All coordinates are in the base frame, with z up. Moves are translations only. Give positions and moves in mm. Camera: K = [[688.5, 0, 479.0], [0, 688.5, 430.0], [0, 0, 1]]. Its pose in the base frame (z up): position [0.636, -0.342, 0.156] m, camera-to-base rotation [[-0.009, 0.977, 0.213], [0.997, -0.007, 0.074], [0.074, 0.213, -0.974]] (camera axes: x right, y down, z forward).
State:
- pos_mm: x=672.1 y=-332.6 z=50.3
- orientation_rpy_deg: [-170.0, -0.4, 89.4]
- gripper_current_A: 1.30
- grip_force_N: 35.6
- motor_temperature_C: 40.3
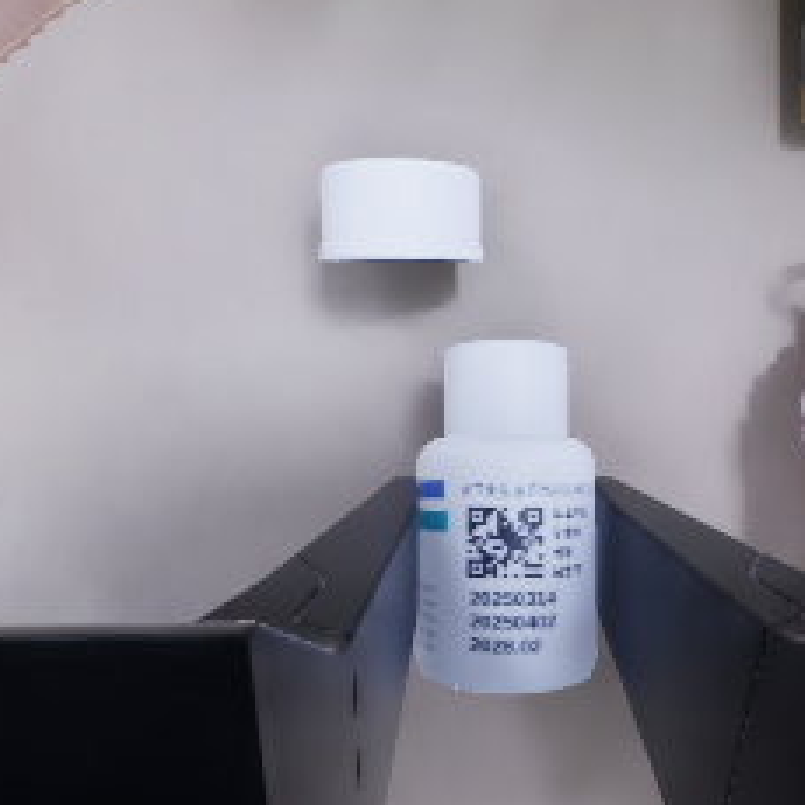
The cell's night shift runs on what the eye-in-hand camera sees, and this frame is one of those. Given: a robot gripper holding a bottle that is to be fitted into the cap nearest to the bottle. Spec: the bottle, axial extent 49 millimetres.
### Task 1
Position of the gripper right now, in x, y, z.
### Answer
x=672.1 y=-332.6 z=50.3
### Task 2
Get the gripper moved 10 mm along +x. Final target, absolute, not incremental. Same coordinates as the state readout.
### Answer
x=682.1 y=-332.6 z=50.3
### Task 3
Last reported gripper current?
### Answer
1.30 A
